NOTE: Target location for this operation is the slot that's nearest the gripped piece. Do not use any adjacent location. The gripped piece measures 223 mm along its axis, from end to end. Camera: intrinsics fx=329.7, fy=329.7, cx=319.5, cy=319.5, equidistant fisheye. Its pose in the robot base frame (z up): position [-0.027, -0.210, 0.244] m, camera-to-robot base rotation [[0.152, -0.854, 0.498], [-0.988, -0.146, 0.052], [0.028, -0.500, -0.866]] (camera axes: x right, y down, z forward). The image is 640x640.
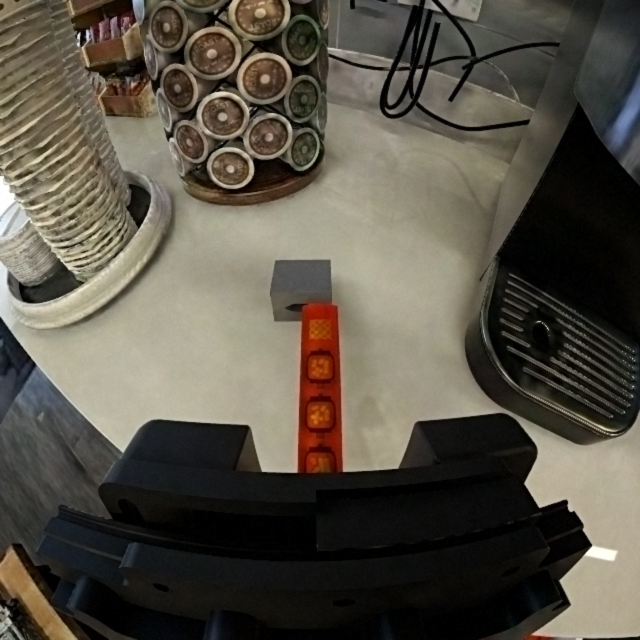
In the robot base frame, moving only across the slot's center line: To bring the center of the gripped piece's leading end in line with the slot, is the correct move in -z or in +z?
-z
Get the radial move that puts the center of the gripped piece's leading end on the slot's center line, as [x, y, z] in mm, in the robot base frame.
[-3.8, 10.5, -9.2]
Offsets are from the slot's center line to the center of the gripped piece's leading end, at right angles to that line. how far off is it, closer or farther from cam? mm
closer, 10 mm
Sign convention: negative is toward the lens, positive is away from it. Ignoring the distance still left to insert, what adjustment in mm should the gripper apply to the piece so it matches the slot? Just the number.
10
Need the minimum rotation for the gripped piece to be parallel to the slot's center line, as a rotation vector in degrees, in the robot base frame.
[-2, 10, 0]
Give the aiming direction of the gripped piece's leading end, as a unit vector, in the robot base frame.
[0.99, 0.15, -0.05]
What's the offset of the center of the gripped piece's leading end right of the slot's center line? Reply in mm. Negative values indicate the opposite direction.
11
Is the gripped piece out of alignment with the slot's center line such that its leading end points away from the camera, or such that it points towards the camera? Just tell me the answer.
Towards
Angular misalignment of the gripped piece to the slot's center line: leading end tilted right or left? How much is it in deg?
1° left
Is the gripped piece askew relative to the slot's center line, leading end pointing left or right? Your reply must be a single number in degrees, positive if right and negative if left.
-1
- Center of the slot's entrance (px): (302, 307)
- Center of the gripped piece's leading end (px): (319, 305)
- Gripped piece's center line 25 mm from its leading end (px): (319, 340)
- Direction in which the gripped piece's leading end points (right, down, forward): [0.00, -0.84, 0.54]
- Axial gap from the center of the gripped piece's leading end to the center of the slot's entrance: 7 mm
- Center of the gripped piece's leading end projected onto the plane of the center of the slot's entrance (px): (319, 297)
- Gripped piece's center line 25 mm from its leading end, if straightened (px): (319, 335)
